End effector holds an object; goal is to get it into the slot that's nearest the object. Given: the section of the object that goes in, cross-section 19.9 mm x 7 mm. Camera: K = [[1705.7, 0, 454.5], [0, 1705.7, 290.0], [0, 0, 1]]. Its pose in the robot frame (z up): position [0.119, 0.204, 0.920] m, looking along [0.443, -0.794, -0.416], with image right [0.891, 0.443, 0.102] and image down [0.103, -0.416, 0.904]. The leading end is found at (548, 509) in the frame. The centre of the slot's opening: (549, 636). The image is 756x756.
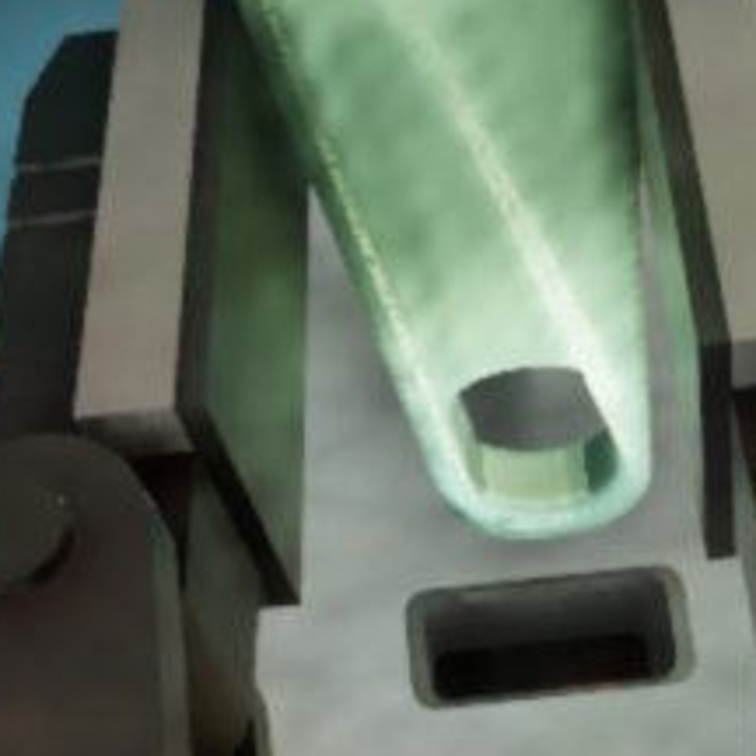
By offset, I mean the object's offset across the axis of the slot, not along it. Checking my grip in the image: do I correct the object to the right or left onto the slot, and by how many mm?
Right, 1.1 mm

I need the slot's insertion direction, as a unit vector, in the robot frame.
[0.47, -0.88, 0.00]

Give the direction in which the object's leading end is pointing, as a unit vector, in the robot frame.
[0.52, -0.82, 0.23]

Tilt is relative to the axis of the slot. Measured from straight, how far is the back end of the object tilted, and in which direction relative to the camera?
12.1°, away from the camera

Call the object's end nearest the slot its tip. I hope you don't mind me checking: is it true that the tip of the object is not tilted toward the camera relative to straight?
No

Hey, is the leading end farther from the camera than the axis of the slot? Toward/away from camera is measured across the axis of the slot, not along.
yes

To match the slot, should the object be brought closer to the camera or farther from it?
Closer

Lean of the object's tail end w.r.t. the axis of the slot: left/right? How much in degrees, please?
left, 7.3°

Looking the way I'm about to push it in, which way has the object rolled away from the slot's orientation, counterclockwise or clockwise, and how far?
Clockwise, 2.2°.

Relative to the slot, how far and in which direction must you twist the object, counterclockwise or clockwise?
Twist it 2.2° counterclockwise.

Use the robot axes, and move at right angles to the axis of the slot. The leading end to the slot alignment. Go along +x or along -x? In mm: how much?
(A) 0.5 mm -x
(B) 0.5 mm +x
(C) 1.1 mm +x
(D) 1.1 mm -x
D

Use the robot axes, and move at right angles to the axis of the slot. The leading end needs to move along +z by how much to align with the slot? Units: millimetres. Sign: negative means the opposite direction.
10.7
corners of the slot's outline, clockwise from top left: (420, 597), (663, 571), (680, 675), (430, 702)
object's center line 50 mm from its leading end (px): (487, 139)
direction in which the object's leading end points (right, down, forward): [0.13, 0.60, 0.79]

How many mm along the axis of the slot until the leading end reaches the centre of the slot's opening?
Hard to tell when looking along the axis: roughly 1 to 18 mm. A side view would settle it.
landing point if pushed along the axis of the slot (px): (547, 520)
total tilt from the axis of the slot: 14.1°
